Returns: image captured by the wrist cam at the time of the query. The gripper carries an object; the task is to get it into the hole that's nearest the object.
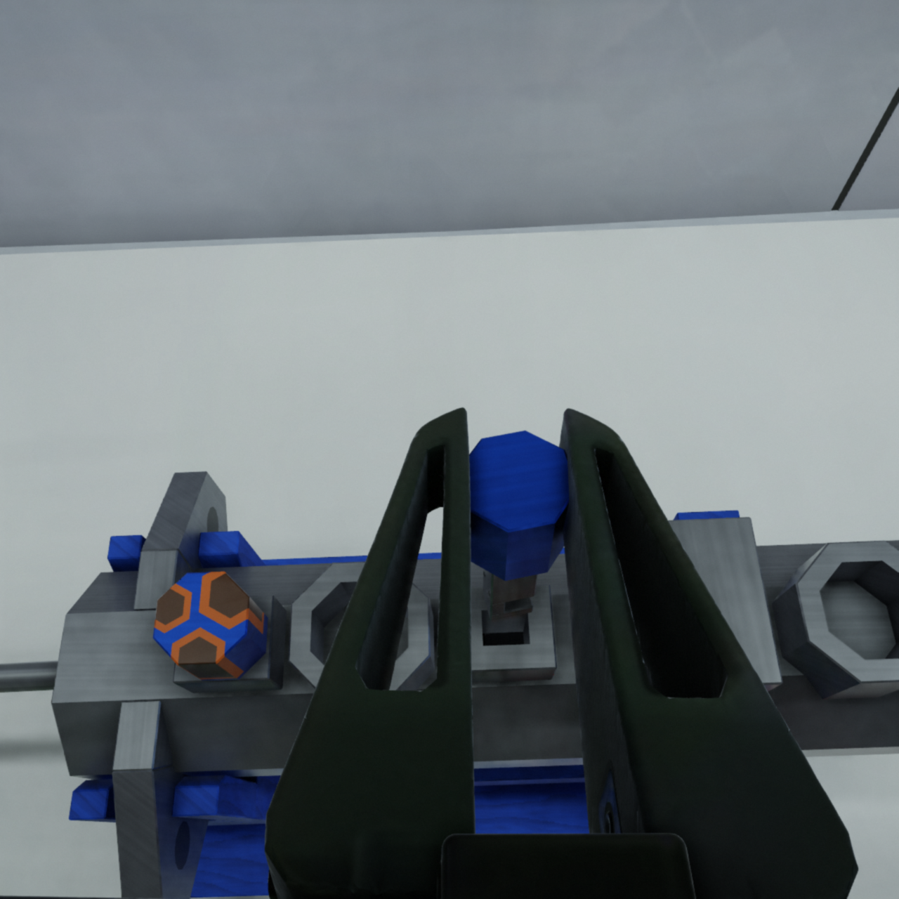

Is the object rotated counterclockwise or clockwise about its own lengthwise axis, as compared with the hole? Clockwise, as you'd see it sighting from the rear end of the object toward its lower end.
counterclockwise

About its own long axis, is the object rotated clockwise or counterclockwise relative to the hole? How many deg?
10 degrees counterclockwise

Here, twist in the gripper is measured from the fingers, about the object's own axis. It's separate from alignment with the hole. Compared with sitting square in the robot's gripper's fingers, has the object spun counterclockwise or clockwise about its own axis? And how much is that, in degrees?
13 degrees counterclockwise

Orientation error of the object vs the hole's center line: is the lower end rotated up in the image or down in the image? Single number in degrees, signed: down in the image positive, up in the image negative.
9

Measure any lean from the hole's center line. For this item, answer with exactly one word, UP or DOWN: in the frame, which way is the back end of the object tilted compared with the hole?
UP

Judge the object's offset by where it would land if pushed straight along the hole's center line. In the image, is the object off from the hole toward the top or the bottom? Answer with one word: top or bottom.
top

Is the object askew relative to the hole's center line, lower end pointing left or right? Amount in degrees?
1 degree left

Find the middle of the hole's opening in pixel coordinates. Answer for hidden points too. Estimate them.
(505, 627)

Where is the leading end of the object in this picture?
(507, 601)

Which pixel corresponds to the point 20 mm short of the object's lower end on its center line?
(511, 551)

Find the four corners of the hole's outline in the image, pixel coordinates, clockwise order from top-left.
(481, 610), (527, 608), (530, 644), (482, 646)

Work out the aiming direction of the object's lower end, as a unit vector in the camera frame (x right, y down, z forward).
[0.03, 0.56, 0.83]

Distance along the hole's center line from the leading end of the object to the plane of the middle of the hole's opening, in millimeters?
Unclear when looking along the axis: roughly 1 to 18 mm. A look from the side would settle it.

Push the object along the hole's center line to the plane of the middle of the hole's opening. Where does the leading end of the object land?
(506, 609)

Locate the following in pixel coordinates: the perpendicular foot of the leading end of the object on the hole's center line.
(506, 619)
